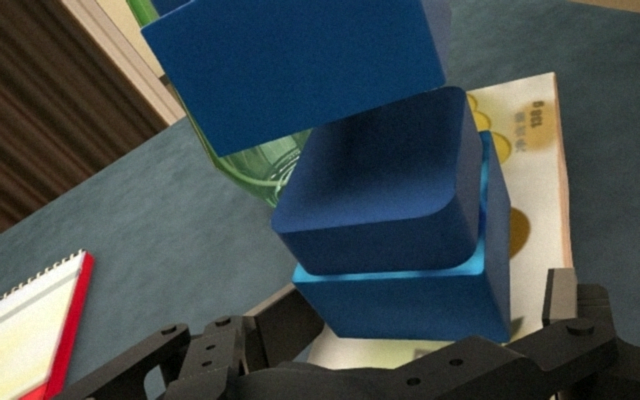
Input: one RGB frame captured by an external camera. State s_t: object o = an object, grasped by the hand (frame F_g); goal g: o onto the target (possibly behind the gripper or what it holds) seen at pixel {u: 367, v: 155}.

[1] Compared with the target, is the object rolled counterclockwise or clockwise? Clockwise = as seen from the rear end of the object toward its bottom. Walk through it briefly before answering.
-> Across its bottom, its midline runs from (258, 110) to (449, 40)
Matched to the target, that would run from (262, 106) to (448, 44)
So it's rolled about 6° counterclockwise
Answer: Counterclockwise
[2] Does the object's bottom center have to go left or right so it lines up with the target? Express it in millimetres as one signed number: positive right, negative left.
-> -4.1
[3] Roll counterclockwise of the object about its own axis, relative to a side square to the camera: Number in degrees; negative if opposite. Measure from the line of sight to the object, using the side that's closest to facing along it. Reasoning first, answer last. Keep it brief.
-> Across its bottom, its midline runs from (258, 110) to (449, 40)
Square to the camera, that would run from (250, 122) to (444, 32)
So it's rolled about 19° clockwise
Answer: -19
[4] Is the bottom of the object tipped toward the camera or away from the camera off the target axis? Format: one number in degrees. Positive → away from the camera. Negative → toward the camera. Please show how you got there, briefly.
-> Bottom at (344, 79)
20 mm back along its center line: (316, 14)
If it were straight, that would be at (313, 18)
The difference has a component of 3.0 px away from the camera
At about 1.0 px/mm, that's 3.0 / 1.0 = 3.0 mm
Its rear end leans asin(3.0 / 20) = 9° that way, so its bottom points toward the camera
Answer: -9
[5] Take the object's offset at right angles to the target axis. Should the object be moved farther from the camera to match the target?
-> No
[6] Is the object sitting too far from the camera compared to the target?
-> Yes
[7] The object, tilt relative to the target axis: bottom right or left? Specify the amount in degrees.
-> 3 deg left
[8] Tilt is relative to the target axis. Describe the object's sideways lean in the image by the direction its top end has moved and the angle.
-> Right, 3°
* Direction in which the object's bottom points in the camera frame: [0.41, 0.79, 0.45]
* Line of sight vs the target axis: 57 deg
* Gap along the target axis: 23.0 mm
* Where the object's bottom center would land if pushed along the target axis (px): (372, 137)
